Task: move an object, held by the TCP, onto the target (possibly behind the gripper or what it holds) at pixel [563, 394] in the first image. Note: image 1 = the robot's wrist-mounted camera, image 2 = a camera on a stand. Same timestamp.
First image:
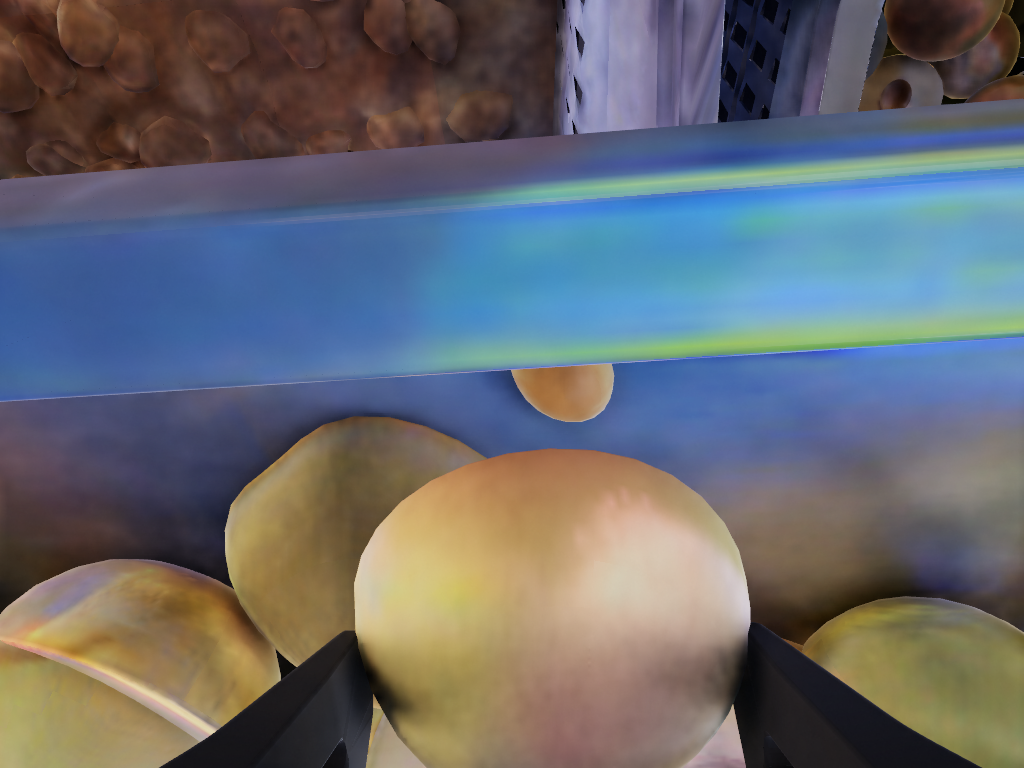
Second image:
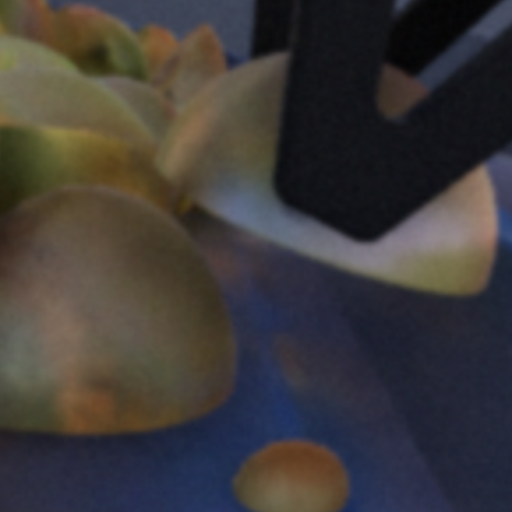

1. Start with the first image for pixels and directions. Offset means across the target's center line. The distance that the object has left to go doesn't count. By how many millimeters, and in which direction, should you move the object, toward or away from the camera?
8.1 mm toward the camera

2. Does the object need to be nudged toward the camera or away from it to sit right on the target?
Toward it

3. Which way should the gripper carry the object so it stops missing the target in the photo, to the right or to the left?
It should carry it to the right.

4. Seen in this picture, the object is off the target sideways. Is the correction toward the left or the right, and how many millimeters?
Toward the right, 4.3 mm

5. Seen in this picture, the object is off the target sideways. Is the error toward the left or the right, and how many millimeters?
Toward the left, 4.3 mm

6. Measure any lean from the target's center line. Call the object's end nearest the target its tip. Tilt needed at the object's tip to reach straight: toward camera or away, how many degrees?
Toward, 4.8°
